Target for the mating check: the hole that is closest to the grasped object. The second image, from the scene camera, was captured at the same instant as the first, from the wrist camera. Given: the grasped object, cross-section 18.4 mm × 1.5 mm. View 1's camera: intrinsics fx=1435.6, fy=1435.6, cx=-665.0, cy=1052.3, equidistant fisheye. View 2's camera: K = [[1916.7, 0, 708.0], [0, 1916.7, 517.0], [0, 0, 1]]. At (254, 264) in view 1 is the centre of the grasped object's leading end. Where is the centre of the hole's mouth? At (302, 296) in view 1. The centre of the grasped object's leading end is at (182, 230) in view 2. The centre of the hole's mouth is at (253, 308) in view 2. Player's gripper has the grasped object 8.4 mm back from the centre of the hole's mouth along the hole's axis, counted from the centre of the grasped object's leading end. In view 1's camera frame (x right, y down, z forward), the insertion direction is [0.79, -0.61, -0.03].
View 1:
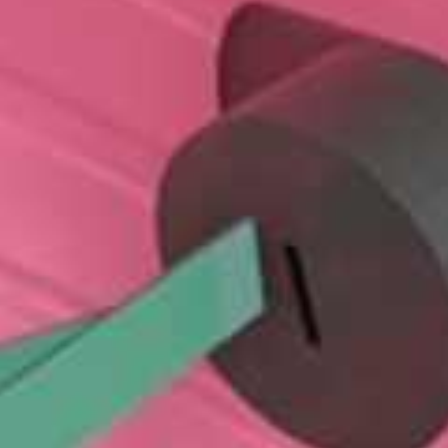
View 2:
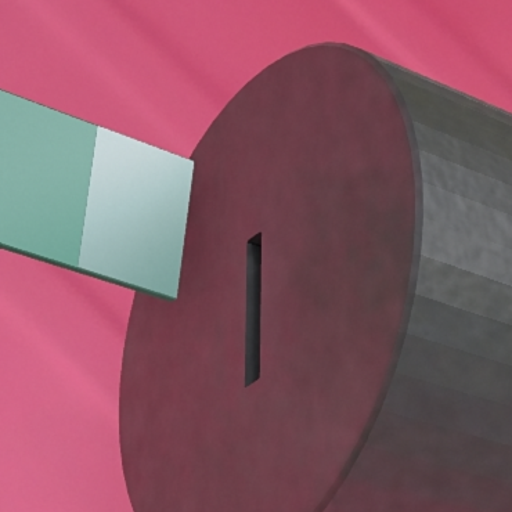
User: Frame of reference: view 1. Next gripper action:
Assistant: Twist the grasped object 9° counterclockwise, as seen from its tail end. Move the grasped object 0.0094 m toward the bottom of the picture and 0.0026 m to the far side. Then guide it straight in.
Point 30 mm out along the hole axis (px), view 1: (214, 363)
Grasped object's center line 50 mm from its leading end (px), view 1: (91, 382)
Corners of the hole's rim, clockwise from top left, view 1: (281, 243), (297, 245), (322, 347), (307, 345)
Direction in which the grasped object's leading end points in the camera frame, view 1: [0.79, -0.61, -0.01]
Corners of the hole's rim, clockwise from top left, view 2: (246, 240), (261, 230), (259, 378), (244, 388)
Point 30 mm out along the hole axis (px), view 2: (22, 238)
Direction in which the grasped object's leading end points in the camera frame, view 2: [0.71, 0.20, 0.68]
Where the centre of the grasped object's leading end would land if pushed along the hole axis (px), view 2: (242, 250)
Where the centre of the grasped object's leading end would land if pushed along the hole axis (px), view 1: (278, 247)
